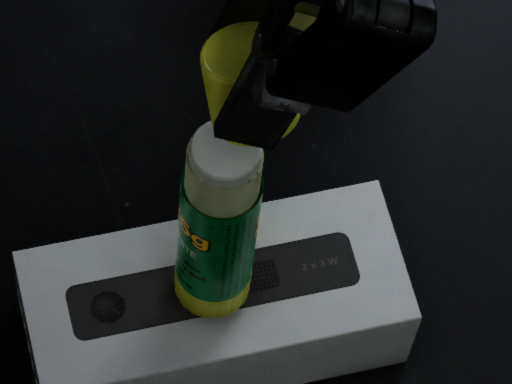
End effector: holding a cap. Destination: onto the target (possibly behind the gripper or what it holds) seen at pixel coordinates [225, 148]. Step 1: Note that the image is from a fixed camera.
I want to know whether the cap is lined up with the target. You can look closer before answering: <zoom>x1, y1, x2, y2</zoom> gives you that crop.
<zoom>140, 20, 340, 220</zoom>
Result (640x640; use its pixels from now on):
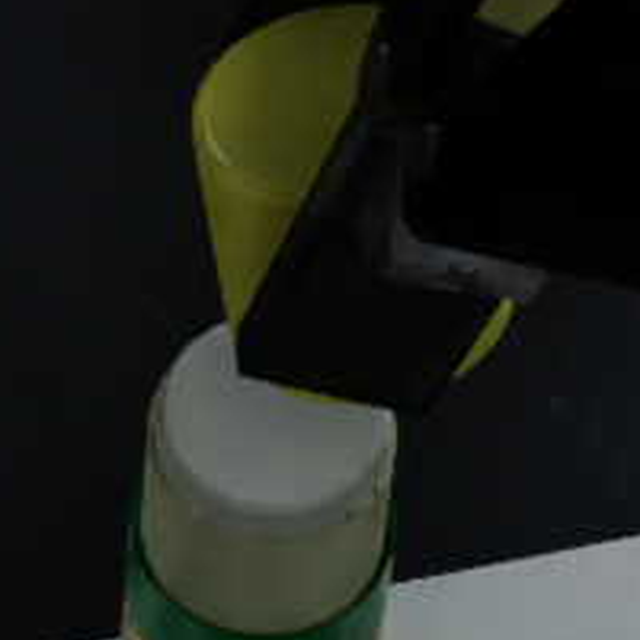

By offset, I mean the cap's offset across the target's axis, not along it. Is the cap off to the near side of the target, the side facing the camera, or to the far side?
far

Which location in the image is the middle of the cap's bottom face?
x=370, y=302

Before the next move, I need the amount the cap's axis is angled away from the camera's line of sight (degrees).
45

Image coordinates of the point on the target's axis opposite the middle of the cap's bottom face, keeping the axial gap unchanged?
x=282, y=329

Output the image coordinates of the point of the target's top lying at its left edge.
x=158, y=397

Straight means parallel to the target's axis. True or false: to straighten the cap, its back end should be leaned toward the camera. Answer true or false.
true

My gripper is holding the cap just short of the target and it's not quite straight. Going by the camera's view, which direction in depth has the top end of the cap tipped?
Away from the camera

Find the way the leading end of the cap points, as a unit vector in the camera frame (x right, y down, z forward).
[0.12, 0.67, 0.73]

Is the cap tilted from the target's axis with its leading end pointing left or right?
right

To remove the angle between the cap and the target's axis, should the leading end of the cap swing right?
no

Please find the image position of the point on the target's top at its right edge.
x=390, y=424

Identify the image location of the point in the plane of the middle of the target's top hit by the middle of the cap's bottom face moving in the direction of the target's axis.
x=360, y=384

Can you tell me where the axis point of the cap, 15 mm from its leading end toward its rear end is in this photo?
x=353, y=199

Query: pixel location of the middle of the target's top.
x=274, y=411

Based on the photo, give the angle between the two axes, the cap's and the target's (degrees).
18
